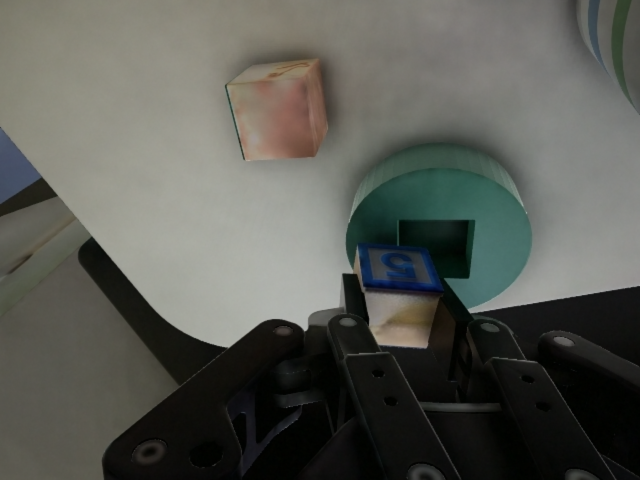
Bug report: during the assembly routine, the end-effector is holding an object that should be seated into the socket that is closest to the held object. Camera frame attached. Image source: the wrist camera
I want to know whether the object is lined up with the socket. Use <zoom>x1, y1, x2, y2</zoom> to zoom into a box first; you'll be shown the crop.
<zoom>240, 130, 520, 410</zoom>
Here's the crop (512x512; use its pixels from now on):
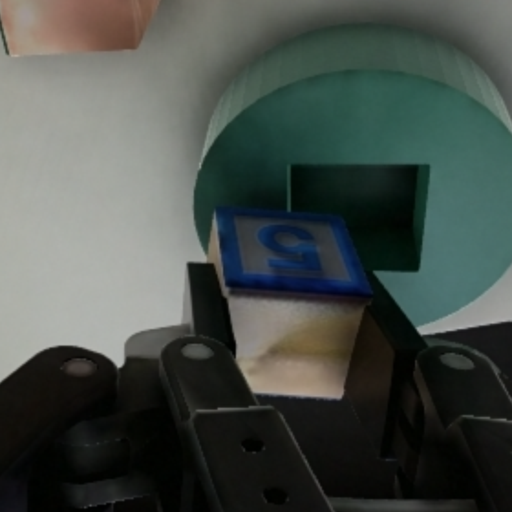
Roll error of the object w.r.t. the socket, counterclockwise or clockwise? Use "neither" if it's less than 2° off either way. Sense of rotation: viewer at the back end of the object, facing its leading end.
clockwise
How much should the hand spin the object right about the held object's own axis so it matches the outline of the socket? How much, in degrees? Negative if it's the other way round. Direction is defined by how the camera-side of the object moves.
-12
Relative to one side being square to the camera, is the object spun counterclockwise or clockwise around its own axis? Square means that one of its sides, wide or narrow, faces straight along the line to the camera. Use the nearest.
clockwise
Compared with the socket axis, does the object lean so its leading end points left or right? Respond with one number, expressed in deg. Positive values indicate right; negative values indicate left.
-11
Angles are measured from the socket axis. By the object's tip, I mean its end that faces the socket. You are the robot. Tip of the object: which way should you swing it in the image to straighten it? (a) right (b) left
a
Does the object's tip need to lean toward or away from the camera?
It needs to lean toward the camera.
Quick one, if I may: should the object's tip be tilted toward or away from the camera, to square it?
Toward
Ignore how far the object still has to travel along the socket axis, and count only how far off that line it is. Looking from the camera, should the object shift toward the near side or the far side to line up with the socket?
Near side
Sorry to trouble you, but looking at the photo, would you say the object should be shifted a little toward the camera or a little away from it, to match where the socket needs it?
toward
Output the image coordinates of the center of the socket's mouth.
(355, 219)
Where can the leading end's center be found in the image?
(267, 261)
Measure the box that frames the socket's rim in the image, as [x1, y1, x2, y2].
[286, 163, 430, 272]
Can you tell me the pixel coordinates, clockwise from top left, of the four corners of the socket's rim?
(286, 164), (430, 163), (419, 272), (288, 268)
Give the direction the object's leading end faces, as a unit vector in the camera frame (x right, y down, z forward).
[0.01, -0.52, 0.86]
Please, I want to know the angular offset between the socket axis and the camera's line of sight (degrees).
37°
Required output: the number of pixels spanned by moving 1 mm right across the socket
4.6
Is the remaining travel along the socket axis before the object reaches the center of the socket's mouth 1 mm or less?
no
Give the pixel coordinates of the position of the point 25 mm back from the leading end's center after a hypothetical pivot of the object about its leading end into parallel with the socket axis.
(260, 340)
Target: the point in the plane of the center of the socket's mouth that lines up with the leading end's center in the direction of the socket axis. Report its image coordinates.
(269, 243)
